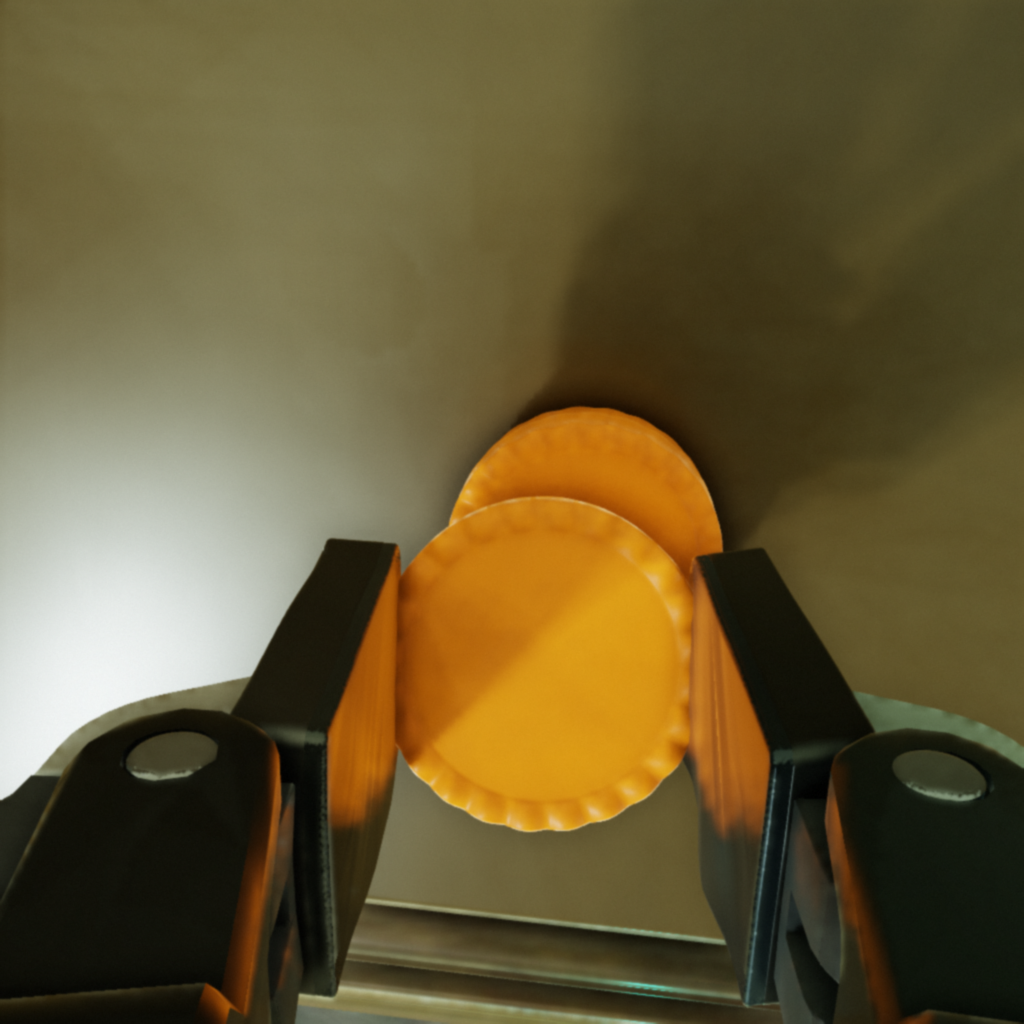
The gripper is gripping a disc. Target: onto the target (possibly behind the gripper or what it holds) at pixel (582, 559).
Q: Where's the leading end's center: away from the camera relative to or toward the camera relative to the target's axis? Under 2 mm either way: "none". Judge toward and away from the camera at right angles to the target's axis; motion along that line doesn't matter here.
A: Away
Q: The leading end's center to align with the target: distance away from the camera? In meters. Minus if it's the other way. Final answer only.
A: -0.0039
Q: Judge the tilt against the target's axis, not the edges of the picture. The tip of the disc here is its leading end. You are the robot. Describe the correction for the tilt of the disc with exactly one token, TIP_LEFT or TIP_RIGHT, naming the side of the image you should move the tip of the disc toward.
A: TIP_RIGHT
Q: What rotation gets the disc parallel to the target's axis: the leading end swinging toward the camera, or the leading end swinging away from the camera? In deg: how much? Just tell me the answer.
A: Toward, 15 degrees
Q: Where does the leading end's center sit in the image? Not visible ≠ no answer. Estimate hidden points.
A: (541, 653)
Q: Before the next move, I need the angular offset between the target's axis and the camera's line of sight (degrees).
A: 21 degrees
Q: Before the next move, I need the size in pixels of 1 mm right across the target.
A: 8.7
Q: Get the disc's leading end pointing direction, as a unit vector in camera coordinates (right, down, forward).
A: [0.02, -0.07, 1.00]
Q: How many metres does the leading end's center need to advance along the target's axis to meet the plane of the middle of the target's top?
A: 0.0175 m
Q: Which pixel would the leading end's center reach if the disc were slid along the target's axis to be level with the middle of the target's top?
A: (550, 588)
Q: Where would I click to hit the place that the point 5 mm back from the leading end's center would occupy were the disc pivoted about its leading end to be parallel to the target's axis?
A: (538, 676)
